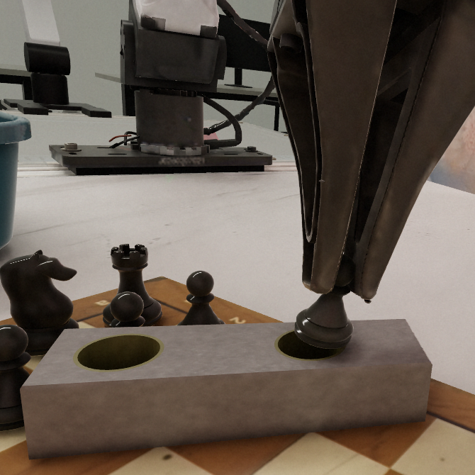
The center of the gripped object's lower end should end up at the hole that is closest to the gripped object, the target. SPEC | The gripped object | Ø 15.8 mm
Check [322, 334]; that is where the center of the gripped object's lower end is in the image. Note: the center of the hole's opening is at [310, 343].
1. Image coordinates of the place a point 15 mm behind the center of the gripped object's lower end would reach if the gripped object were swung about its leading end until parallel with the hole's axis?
[325, 283]
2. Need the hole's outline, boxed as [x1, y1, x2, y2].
[277, 329, 342, 359]
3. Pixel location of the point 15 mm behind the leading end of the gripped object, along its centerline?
[335, 285]
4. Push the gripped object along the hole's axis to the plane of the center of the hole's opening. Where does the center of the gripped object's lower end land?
[321, 344]
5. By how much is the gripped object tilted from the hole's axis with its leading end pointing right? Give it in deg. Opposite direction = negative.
-10
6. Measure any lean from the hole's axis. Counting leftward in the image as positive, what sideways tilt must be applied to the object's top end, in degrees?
10°
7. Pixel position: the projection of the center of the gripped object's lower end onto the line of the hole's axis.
[311, 333]
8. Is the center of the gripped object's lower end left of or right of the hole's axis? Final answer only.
Right
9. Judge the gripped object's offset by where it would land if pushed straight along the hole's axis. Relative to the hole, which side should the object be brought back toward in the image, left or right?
Left
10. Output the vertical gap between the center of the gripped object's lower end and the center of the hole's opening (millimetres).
3.0
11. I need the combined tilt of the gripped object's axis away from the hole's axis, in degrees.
10
